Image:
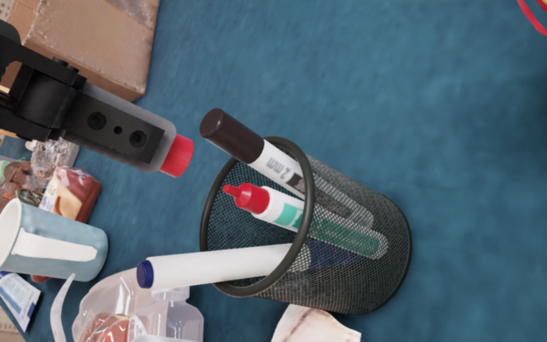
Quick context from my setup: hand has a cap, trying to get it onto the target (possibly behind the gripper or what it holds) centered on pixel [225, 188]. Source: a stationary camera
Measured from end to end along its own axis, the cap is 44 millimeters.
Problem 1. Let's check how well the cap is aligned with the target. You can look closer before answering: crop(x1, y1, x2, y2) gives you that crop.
crop(160, 120, 260, 220)
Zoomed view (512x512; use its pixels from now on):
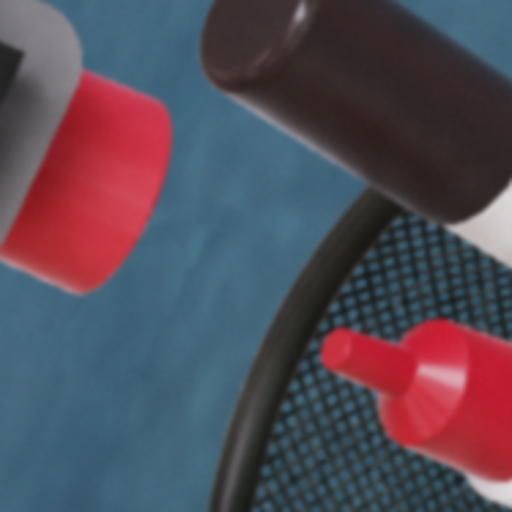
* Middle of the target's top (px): (333, 347)
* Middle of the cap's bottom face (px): (117, 197)
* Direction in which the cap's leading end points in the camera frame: [0.78, 0.37, 0.51]
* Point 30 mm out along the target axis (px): (57, 240)
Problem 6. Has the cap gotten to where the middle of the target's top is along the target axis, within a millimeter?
No
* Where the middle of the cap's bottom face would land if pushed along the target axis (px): (369, 300)
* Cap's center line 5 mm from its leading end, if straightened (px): (67, 177)
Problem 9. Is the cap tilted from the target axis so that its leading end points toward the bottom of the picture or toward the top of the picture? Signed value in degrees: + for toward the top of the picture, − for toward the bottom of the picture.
-1
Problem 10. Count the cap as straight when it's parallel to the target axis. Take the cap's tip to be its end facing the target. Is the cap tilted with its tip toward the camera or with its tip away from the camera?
It's tilted 8° with its tip toward the camera.
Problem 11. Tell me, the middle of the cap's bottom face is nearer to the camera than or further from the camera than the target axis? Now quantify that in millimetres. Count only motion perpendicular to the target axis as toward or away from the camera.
2.5 mm nearer
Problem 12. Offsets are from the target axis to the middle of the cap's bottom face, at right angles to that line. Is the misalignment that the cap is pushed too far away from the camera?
No
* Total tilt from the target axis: 8°
